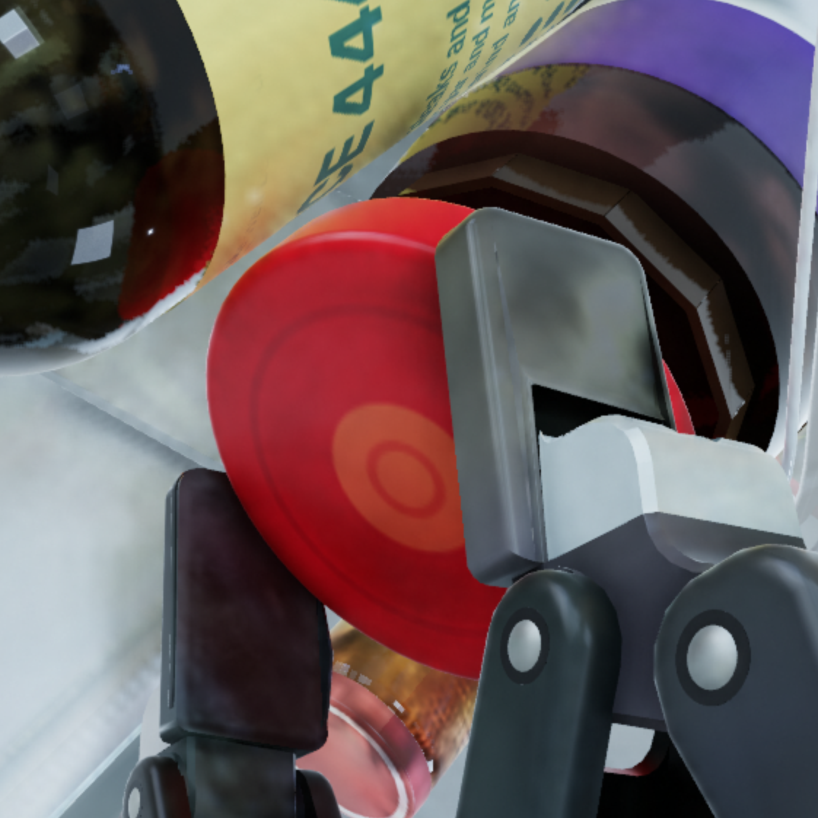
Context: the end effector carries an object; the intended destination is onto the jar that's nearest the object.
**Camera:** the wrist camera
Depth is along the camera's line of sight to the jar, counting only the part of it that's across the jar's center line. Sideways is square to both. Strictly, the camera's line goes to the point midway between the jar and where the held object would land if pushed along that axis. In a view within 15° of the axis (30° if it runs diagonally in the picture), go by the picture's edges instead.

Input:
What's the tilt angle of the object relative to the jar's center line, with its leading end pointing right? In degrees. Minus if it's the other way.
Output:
0
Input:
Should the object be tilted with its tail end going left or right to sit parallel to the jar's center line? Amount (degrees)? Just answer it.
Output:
0°
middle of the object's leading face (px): (449, 433)
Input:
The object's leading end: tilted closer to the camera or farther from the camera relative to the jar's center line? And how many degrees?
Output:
farther, 4°
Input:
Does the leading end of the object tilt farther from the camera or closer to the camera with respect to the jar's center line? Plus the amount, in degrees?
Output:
farther, 4°
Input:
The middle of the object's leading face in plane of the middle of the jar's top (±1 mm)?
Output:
no
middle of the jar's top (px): (513, 376)
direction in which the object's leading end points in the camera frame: [0.59, -0.48, 0.65]
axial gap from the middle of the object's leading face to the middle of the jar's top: 15.4 mm
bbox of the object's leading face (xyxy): [248, 196, 704, 639]
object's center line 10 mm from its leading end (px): (409, 475)
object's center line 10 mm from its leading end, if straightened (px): (406, 477)
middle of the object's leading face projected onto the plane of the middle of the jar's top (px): (510, 372)
